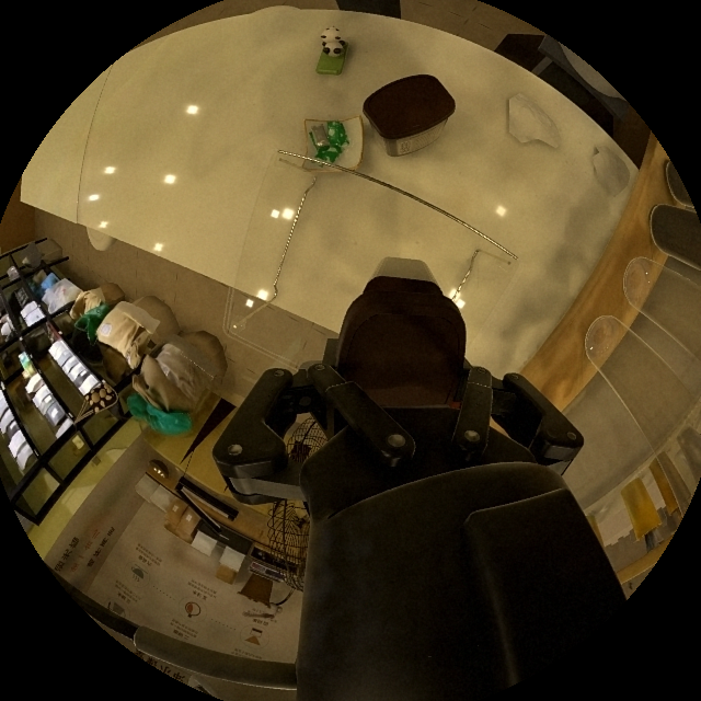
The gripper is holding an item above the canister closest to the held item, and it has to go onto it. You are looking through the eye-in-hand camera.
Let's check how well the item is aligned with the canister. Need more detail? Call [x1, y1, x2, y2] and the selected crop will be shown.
[270, 220, 510, 460]
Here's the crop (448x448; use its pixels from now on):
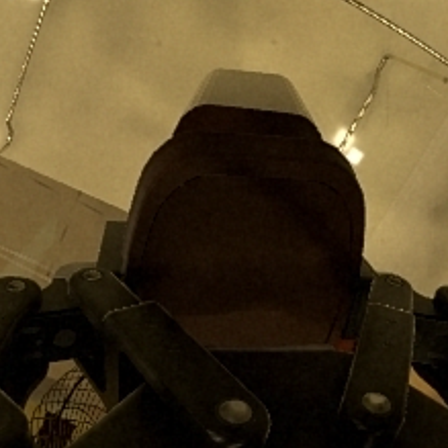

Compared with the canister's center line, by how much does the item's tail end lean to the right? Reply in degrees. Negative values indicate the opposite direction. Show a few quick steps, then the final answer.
Leading end at (235, 287)
10 mm back along its center line: (240, 307)
If it were straight, that would be at (234, 306)
The difference has a component of 6.2 px to the right
At about 3.43 px/mm, that's 6.2 / 3.43 = 1.8 mm
Its tail end leans asin(1.8 / 10) = 10° that way, so its leading end points to the left
Final answer: 10

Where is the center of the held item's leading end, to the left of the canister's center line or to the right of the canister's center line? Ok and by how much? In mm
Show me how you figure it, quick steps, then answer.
Leading end at (235, 287), canister at (239, 225)
Gap along the axis ≈ 43.3 mm
Pushed straight on, it lands at (239, 225)
Its miss has a component of 0.1 px to the right
Scale that way ≈ 2.58 px/mm
Offset = 0.1 / 2.58 = 0.0 mm
Final answer: 0.0 mm

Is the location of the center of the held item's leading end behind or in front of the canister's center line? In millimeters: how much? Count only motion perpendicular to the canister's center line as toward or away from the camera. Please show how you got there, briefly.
Leading end at (235, 287), canister at (239, 225)
Gap along the axis ≈ 43.3 mm
Pushed straight on, it lands at (239, 225)
Its miss has a component of 0.6 px toward the viewer
Scale that way ≈ 2.33 px/mm
Offset = 0.6 / 2.33 = 0.3 mm
Final answer: in front, 0.3 mm

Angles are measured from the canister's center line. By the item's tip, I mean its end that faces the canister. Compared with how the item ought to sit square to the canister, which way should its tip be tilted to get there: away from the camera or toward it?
Away from the camera

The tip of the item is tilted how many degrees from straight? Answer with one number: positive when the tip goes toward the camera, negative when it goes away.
+3°

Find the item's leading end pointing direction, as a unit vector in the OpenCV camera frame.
[0.01, -0.53, 0.85]
